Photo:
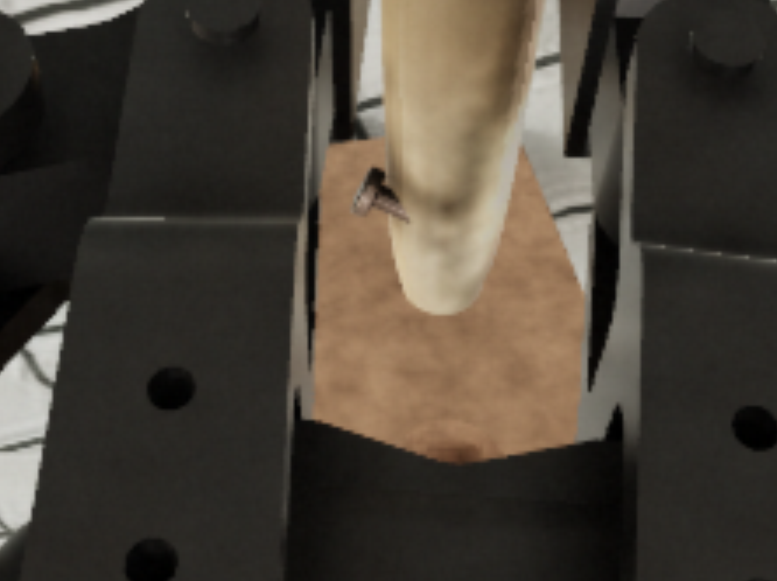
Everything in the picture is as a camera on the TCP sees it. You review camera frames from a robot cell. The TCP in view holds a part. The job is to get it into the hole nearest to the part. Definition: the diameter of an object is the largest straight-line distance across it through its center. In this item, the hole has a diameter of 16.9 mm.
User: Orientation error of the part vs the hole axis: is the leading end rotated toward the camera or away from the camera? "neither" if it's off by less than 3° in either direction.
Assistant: toward
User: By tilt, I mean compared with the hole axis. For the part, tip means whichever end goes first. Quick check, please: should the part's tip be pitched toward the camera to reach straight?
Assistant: No
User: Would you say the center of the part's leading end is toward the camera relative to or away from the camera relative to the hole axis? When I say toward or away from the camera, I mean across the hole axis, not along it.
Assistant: away
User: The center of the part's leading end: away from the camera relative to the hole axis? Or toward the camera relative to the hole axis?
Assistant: away
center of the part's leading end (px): (441, 284)
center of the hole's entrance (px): (446, 471)
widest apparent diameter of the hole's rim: 122 px
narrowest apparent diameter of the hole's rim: 108 px
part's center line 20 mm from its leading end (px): (450, 170)
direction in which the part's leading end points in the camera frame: [-0.04, 0.77, 0.64]
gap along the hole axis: 30.3 mm
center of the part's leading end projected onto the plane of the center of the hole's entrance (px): (428, 417)
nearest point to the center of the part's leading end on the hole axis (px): (462, 341)
